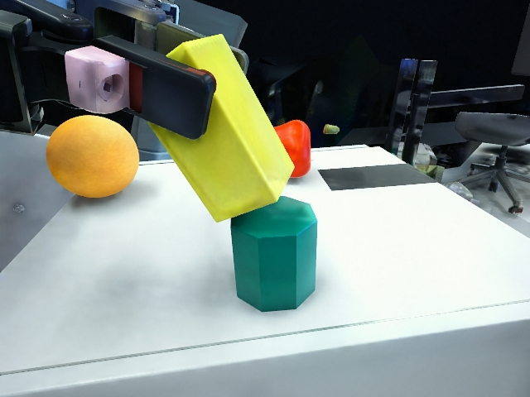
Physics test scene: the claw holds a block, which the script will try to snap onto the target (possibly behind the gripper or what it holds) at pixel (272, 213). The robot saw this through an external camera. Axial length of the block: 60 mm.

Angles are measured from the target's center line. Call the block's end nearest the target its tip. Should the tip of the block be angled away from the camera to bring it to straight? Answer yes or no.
yes

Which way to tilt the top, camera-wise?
Toward the camera.

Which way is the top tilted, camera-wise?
Away from the camera.

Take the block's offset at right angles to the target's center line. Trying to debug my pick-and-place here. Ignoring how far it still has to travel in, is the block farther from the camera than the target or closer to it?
Closer

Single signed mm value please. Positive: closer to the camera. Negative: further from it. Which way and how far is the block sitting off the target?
3.4

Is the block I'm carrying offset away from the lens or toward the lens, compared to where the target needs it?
It's offset toward the lens.

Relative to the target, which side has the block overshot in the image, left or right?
Left

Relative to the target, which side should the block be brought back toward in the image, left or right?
Right

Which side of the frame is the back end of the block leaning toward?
Left

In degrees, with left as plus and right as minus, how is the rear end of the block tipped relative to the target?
+27°

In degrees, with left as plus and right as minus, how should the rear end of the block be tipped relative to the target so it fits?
-27°
